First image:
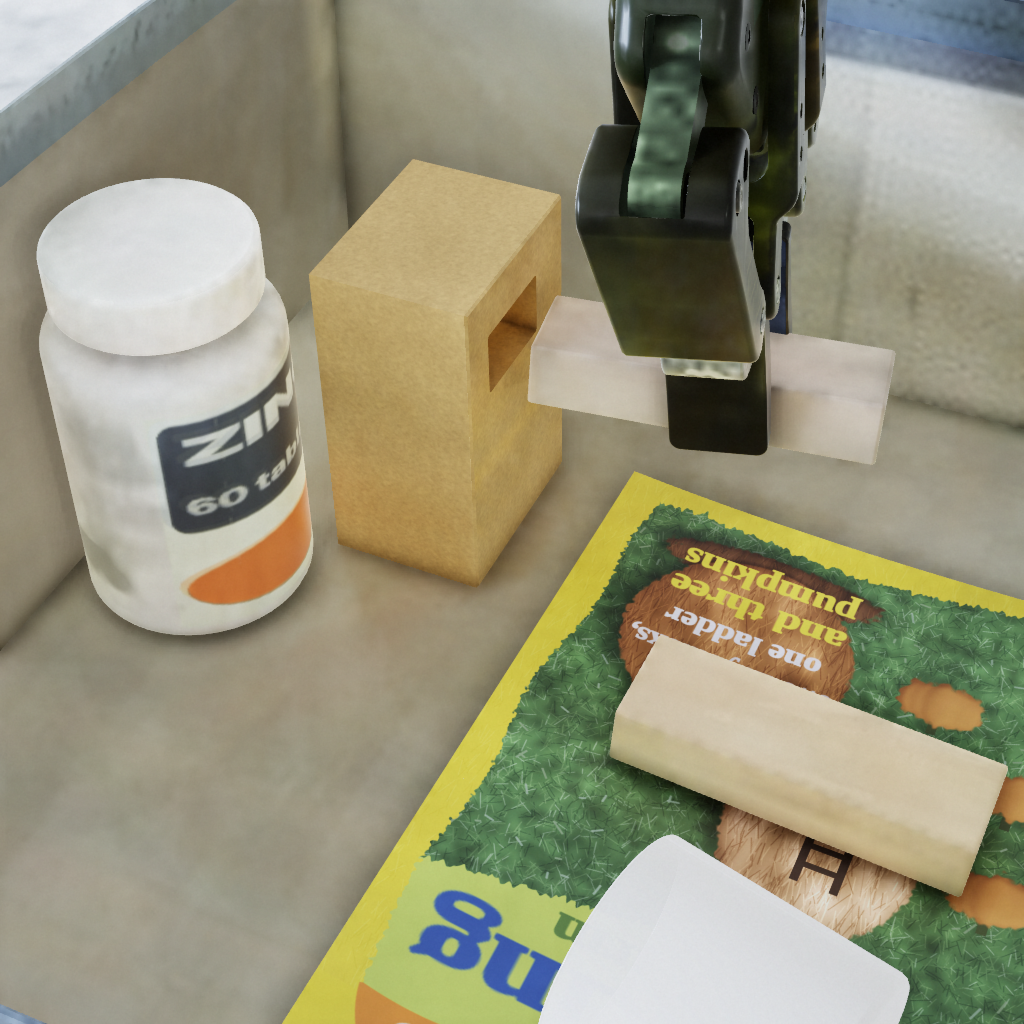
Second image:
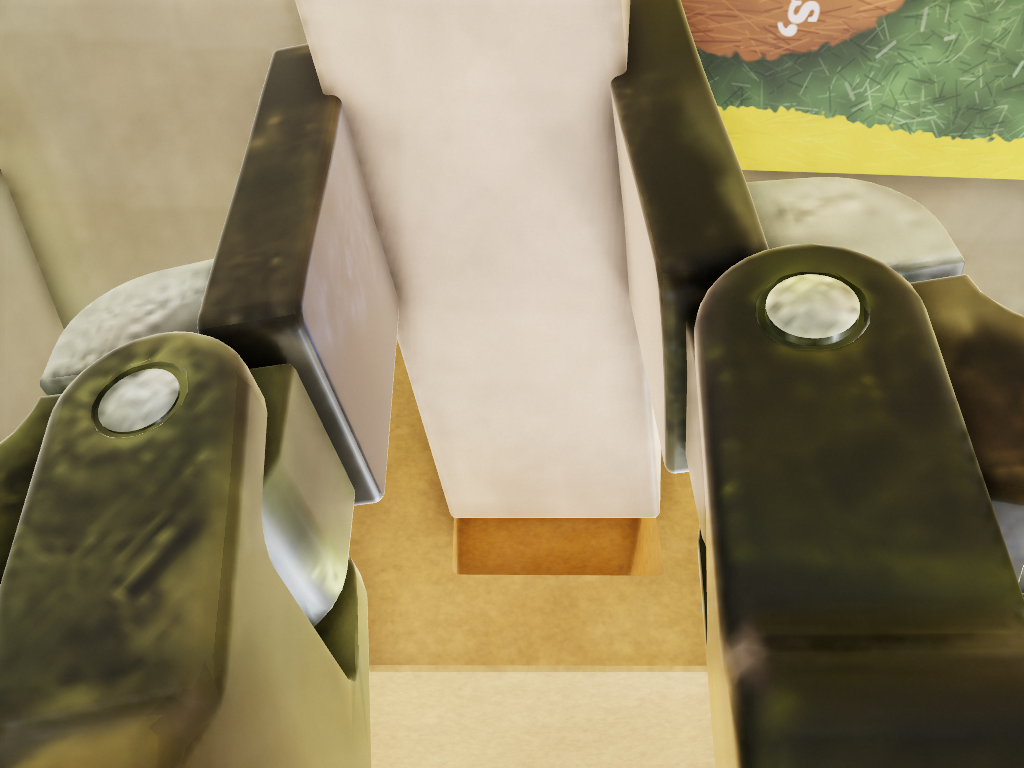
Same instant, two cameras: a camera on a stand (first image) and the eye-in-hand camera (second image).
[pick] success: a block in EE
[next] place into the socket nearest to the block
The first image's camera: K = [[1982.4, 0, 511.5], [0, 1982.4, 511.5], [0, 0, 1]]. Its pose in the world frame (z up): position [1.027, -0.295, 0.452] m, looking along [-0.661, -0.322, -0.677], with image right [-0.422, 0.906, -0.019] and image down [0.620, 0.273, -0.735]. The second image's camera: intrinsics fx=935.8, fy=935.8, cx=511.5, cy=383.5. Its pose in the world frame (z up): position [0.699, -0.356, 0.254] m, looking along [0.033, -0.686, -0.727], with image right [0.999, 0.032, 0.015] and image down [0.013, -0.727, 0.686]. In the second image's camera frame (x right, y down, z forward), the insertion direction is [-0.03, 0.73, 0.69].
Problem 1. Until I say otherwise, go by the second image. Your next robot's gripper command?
Swing the block's back end 11° right, pivoting on its leading end. Turn it 8° counterclockwise, as seen from its back end. Move the block 2 mm toward the camera. Then slide it straight in.

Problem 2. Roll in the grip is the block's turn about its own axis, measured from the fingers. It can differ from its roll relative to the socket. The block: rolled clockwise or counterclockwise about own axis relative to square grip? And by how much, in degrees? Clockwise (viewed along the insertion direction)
Clockwise, 8°
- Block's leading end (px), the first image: (541, 347)
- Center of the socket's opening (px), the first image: (513, 333)
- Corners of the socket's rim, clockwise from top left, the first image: (536, 274), (536, 330), (489, 393), (487, 337)
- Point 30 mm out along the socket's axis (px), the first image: (637, 366)
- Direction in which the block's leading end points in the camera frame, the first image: [-0.97, -0.18, 0.17]
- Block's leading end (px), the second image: (558, 474)
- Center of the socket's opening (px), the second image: (555, 522)
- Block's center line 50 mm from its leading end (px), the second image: (488, 79)
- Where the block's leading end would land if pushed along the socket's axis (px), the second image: (554, 510)
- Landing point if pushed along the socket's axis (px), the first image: (513, 340)

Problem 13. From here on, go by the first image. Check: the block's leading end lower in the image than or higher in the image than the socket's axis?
Lower

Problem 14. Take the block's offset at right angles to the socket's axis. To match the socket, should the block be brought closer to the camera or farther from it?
Closer

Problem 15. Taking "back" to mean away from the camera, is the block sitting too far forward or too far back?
too far back
